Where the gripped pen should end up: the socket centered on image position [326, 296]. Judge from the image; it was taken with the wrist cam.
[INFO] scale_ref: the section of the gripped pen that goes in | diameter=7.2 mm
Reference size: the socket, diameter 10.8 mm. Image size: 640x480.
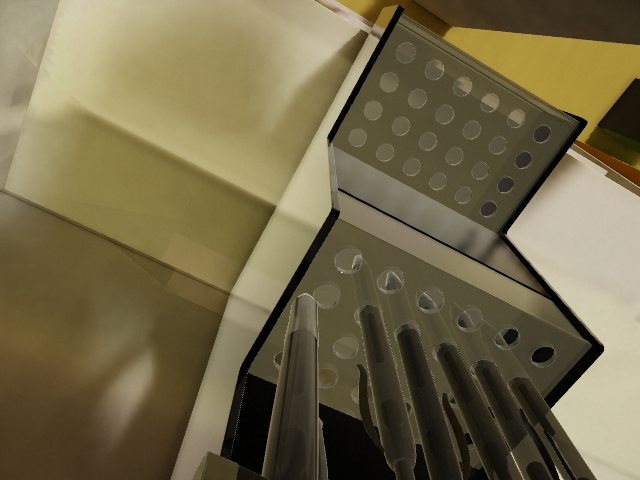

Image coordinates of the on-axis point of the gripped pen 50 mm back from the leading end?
(301, 339)
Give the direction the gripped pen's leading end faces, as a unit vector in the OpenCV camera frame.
[0.00, -0.17, 0.99]
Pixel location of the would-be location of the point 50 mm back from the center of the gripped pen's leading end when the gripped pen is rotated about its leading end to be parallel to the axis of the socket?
(300, 375)
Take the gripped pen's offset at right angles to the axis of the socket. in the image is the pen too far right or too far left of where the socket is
too far left
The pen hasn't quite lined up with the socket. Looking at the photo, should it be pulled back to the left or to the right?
It should be pulled back to the right.
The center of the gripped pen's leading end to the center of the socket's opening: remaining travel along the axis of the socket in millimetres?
4 mm
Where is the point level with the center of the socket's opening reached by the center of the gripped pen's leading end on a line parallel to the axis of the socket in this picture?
(305, 291)
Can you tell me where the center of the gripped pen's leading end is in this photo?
(305, 296)
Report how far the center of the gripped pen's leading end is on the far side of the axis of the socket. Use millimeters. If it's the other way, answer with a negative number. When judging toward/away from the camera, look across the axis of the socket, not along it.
-2
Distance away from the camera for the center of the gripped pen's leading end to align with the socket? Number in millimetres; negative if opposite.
+2
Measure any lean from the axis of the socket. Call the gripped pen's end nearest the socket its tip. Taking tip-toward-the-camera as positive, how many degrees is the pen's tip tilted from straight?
-15 degrees
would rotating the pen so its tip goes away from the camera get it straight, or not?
no
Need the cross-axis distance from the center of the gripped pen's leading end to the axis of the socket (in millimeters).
9 mm
